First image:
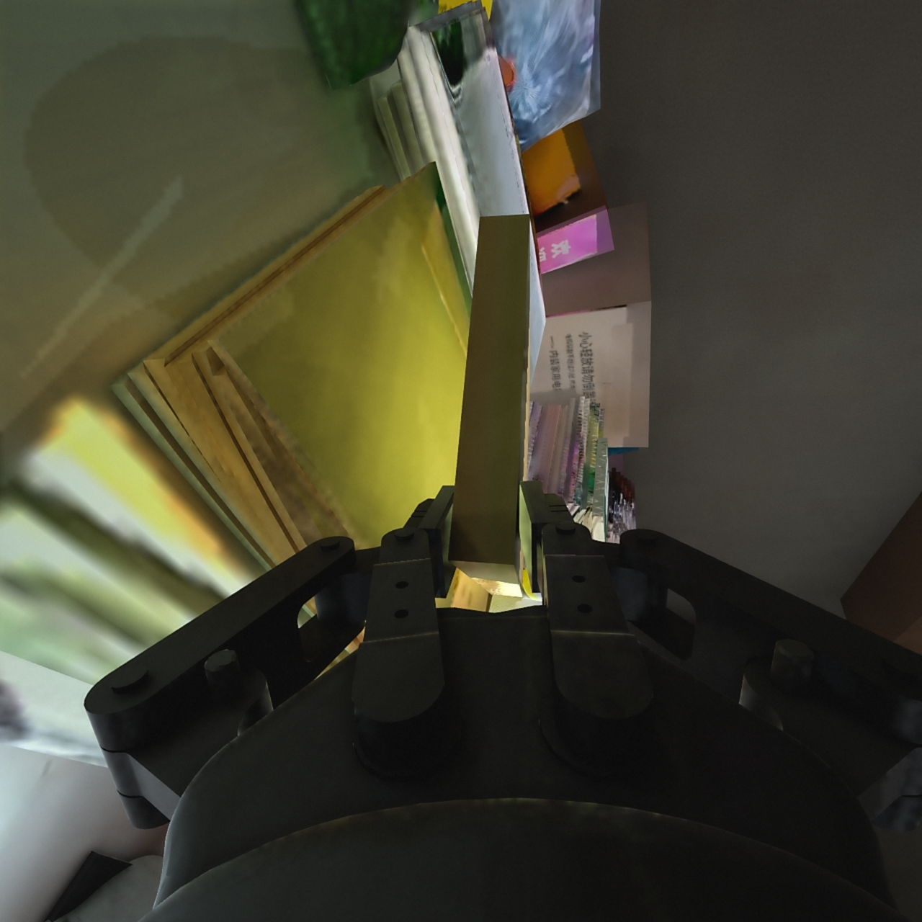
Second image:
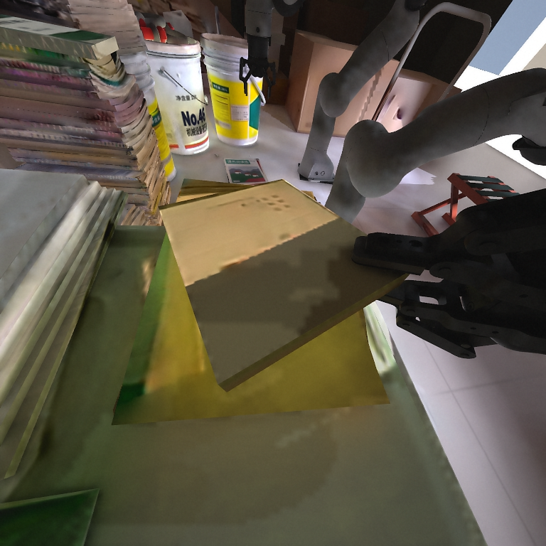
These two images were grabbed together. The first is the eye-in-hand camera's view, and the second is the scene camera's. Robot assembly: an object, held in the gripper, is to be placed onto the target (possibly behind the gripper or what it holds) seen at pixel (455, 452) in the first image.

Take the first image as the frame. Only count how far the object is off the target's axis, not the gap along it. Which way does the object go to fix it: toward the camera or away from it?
Away from the camera, 11 mm.

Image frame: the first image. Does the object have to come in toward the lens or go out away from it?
out

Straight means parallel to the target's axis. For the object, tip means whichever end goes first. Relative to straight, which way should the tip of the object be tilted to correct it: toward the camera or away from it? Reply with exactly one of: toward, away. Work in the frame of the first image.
away

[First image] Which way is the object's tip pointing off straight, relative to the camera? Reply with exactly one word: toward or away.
toward

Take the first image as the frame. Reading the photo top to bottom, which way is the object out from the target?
Toward the top

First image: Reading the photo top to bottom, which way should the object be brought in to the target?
Toward the bottom

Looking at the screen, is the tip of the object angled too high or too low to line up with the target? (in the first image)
Too high

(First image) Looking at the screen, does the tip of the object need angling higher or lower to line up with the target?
Lower

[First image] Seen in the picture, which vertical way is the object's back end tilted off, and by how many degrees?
Down, 2°
